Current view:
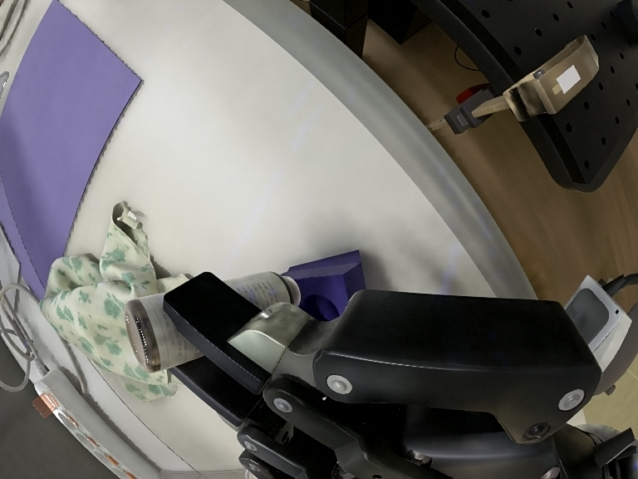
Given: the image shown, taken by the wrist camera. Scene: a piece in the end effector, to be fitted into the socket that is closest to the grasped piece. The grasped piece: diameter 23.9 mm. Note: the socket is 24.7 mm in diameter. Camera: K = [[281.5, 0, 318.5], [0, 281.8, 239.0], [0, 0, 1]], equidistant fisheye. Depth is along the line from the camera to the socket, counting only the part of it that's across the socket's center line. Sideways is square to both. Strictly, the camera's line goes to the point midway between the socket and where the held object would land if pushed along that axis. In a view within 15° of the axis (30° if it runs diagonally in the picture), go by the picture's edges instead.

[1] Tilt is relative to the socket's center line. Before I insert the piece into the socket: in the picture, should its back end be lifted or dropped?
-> Dropped

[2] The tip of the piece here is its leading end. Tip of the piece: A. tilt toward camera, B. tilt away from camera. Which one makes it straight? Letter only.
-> B

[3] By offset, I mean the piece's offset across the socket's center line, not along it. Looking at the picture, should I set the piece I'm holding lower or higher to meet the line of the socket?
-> lower

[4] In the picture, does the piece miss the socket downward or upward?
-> It misses upward in the picture.
